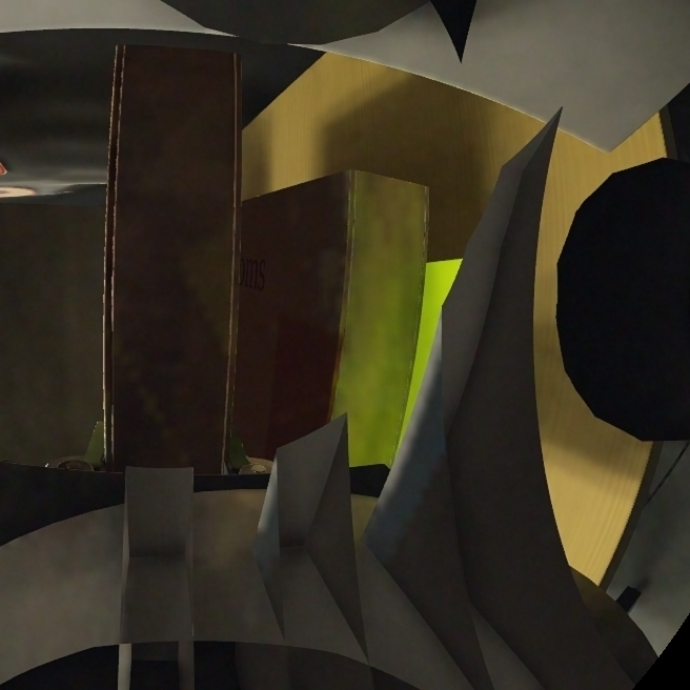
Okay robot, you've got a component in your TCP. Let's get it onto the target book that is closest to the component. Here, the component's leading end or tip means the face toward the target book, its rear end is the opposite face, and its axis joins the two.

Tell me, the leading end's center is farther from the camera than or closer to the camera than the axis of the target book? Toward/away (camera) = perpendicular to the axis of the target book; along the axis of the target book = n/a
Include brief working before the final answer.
Leading end at (192, 388), target book at (244, 411)
Gap along the axis ≈ 32.7 mm
Pushed straight on, it lands at (251, 388)
Its miss has a component of 6.8 px closer to the camera
Scale that way ≈ 0.64 px/mm
Offset = 6.8 / 0.64 = 10.6 mm
Final answer: closer
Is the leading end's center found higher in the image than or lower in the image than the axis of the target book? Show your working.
Leading end at (192, 388), target book at (244, 411)
Gap along the axis ≈ 32.7 mm
Pushed straight on, it lands at (251, 388)
Its miss has a component of 22.8 px up in the image
Scale that way ≈ 1.79 px/mm
Offset = 22.8 / 1.79 = 12.7 mm
Final answer: higher
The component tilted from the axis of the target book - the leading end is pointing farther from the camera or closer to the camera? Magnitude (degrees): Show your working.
If it were straight, the component would be seen about 77° from end-on
It's seen about 81° from end-on
Its rear end leans 81 - 77 = 4° farther from the camera, so its leading end points closer to the camera
Final answer: 4 degrees closer
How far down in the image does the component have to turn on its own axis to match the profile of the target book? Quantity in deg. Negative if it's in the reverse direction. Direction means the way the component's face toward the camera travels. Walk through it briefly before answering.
Across its leading end, its midline runs from (183, 581) to (200, 127)
Matched to the target book, that would run from (182, 578) to (201, 125)
So it's rolled about 1° up in the image
Final answer: +1
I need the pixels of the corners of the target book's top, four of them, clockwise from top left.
(219, 207), (350, 167), (263, 662), (195, 504)
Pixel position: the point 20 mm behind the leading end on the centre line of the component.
(154, 389)
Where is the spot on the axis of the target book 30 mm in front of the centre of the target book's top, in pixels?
(193, 412)
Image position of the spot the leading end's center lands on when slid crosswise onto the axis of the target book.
(188, 412)
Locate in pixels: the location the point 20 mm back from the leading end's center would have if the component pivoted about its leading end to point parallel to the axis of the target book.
(154, 388)
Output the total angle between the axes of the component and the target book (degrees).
5
